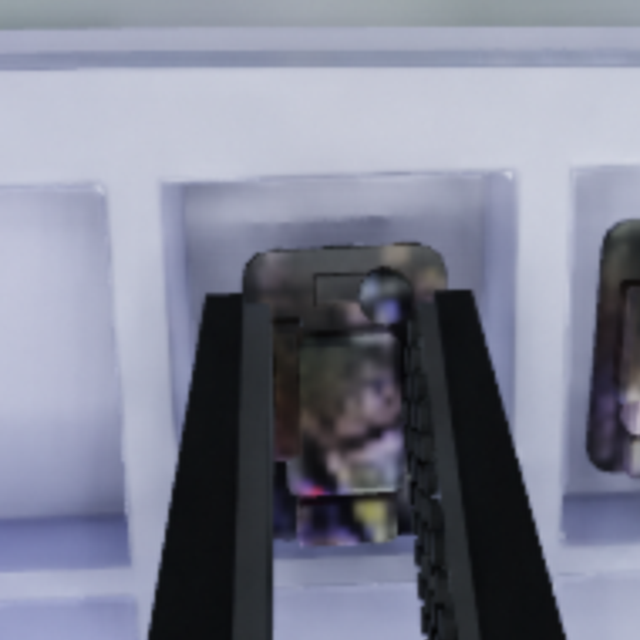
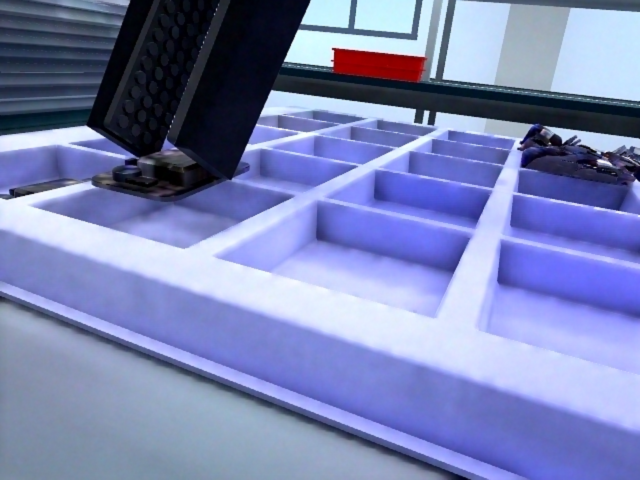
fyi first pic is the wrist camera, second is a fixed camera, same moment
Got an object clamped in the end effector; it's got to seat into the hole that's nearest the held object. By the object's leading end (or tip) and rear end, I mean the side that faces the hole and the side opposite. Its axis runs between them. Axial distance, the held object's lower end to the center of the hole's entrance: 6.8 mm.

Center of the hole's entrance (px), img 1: (343, 374)
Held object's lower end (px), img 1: (348, 393)
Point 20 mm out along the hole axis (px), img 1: (355, 430)
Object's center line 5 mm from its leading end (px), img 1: (351, 405)
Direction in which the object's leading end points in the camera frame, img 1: [-0.04, -0.20, 0.98]
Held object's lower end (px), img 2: (177, 175)
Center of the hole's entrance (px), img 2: (177, 199)
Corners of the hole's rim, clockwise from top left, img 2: (26, 204), (172, 169), (296, 195), (184, 248)
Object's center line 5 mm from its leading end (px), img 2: (176, 157)
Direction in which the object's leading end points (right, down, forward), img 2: [-0.08, 0.92, 0.39]
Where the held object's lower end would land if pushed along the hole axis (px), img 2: (177, 199)
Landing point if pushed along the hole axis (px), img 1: (344, 376)
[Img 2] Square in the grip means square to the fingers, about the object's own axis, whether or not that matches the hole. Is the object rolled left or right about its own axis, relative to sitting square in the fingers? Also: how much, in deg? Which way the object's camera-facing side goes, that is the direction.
Right, 2 deg
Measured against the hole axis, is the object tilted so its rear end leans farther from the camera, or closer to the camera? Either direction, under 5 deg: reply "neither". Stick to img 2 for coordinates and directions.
neither
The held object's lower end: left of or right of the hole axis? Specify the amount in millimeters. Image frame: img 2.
Right, 0.1 mm
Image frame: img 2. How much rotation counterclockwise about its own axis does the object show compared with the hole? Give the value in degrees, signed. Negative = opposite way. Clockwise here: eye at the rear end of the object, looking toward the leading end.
1
